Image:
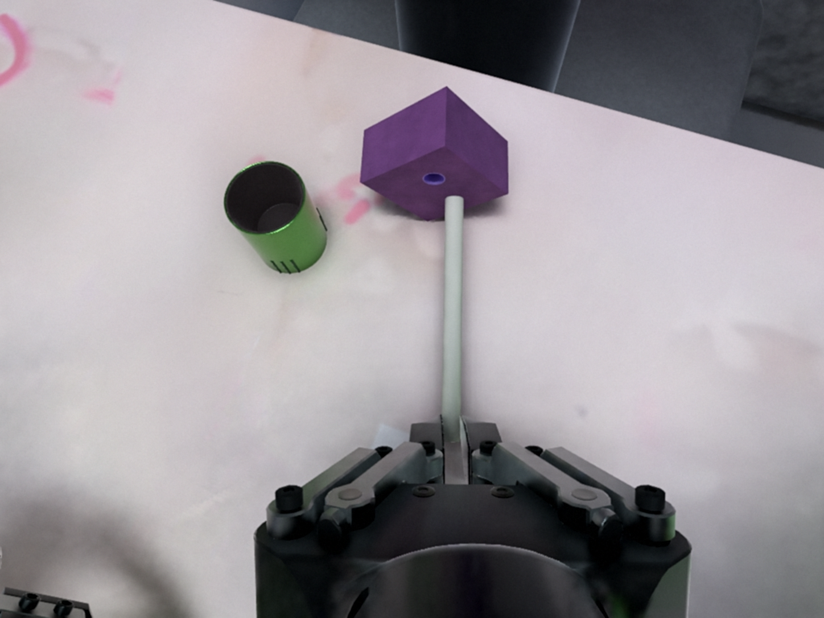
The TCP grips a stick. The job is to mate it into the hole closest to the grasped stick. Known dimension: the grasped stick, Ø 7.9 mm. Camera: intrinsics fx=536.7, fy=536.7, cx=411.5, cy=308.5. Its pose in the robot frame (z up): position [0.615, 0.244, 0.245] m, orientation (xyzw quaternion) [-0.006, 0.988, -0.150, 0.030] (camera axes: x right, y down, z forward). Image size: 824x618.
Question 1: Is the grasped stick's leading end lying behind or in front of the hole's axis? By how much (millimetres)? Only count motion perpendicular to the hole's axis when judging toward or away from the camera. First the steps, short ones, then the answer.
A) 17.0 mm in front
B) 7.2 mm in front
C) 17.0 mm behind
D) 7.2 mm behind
Leading end at (454, 198), hole at (433, 178)
Gap along the axis ≈ 5.1 mm
Pushed straight in, it lands at (454, 187)
Its miss has a component of 8.6 px away from the viewer
Scale that way ≈ 1.2 px/mm
Offset = 8.6 / 1.2 = 7.2 mm
=> D
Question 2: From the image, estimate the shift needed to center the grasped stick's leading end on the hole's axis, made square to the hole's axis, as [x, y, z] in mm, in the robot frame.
[8.9, -0.2, 7.2]
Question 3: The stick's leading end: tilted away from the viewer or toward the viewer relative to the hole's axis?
toward
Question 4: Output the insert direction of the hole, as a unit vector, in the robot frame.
[-0.02, -1.00, 0.00]
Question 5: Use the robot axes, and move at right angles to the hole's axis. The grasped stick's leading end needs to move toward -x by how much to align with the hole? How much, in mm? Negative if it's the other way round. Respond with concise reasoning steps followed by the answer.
Move to the right ≈ -9.0 mm, along [-1.00, 0.02, -0.01]
Move away from the viewer ≈ -7.1 mm, along [0.01, 0.00, -1.00]
x: -9.0 × -1.0 + -7.1 × 0.01 = 8.9 mm
=> -8.9
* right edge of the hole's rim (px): (444, 179)
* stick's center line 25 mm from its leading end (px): (453, 254)
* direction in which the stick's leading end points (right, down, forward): [0.02, -0.99, 0.10]
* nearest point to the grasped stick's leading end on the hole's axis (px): (433, 189)
